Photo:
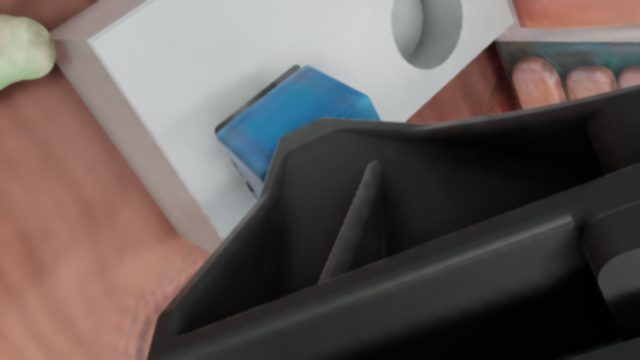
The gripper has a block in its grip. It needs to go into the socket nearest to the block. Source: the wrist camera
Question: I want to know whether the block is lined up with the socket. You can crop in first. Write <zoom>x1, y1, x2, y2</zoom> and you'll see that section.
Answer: <zoom>150, 0, 420, 270</zoom>
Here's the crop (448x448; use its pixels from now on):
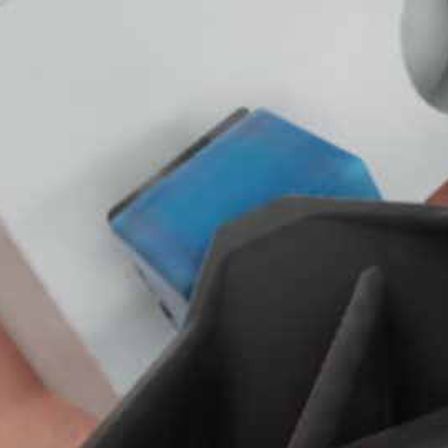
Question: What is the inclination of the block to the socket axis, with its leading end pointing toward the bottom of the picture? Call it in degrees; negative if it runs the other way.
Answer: -13.0
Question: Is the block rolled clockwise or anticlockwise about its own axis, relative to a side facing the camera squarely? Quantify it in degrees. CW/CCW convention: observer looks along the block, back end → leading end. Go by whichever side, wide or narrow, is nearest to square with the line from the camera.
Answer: 17.5° clockwise
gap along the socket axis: 6 mm
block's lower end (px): [228, 232]
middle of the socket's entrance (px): [220, 234]
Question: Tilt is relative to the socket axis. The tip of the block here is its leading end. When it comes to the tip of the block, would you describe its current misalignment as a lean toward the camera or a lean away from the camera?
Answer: Away
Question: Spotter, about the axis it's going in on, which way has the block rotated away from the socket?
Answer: Counterclockwise
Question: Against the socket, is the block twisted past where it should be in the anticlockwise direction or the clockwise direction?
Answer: anticlockwise
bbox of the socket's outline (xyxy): [103, 103, 322, 364]
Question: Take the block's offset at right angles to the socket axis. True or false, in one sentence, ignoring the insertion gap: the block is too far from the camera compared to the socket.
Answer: False, it is not too far from the camera.
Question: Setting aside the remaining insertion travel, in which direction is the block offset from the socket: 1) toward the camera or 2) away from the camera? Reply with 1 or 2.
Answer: 1
